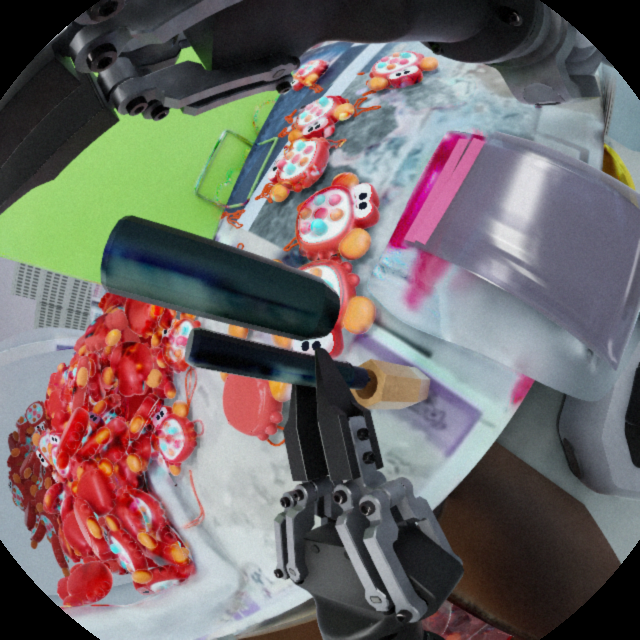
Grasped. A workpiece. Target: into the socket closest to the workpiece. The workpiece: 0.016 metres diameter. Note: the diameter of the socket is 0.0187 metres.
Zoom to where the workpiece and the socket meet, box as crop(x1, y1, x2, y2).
crop(270, 310, 400, 440)
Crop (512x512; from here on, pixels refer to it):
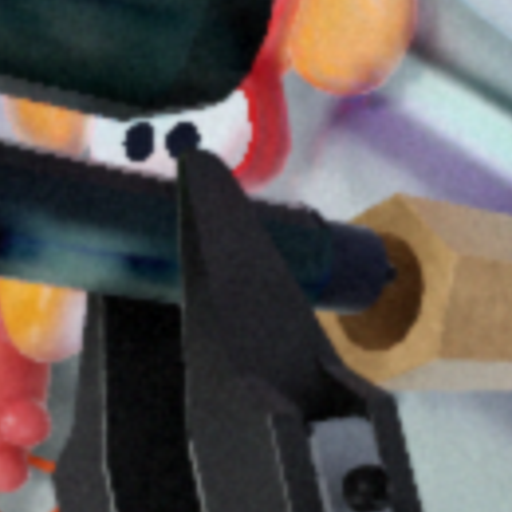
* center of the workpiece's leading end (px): (393, 275)
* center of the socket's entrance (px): (377, 291)
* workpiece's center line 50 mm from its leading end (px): (116, 230)
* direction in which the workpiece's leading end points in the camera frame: [0.77, 0.25, 0.59]
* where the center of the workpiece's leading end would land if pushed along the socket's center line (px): (402, 276)
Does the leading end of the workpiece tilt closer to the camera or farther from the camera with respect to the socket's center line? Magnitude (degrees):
farther, 1°
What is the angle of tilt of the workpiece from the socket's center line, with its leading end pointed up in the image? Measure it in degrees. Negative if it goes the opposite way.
-1
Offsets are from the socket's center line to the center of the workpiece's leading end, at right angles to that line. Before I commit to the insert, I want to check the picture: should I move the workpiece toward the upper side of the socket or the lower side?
Move it toward the lower side in the picture.
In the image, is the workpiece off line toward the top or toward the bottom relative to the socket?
Toward the top
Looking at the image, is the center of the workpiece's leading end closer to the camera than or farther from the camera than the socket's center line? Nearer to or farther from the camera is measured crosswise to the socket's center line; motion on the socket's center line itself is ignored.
closer
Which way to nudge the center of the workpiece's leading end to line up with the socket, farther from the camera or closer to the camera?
farther
